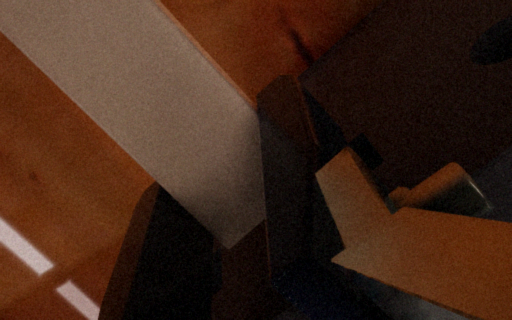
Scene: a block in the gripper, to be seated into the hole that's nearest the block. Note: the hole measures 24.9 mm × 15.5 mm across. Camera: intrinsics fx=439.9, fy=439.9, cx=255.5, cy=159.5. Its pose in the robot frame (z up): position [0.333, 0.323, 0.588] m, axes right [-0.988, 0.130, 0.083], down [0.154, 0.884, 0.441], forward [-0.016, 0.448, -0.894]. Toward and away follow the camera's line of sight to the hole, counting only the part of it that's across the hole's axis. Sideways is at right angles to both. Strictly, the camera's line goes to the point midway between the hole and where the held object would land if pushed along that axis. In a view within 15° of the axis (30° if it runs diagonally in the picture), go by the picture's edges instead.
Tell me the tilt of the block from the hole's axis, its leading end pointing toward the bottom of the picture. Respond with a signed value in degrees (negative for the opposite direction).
3
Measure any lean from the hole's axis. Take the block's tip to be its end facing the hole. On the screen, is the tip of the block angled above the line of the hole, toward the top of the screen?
No
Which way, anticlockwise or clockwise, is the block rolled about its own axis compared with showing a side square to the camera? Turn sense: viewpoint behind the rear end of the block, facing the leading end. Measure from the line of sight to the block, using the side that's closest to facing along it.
Clockwise
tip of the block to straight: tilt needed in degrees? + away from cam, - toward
+10°
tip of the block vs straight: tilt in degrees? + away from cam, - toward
-10°
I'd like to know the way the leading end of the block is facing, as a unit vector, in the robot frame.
[-0.56, 0.81, 0.17]
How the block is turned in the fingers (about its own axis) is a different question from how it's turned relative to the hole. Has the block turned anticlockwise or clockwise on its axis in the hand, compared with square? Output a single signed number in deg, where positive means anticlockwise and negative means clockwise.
6
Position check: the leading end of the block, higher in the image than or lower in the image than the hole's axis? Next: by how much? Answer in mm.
Lower, 12.9 mm
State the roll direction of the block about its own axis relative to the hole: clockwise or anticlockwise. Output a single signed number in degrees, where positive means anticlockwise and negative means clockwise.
6
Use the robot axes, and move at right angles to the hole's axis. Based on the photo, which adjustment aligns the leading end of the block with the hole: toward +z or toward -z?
-z
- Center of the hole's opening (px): [328, 180]
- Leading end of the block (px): [268, 202]
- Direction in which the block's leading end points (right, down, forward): [0.67, 0.71, 0.22]
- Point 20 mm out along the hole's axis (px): [270, 121]
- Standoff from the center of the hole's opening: 7.4 mm
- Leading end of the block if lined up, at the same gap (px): [308, 159]
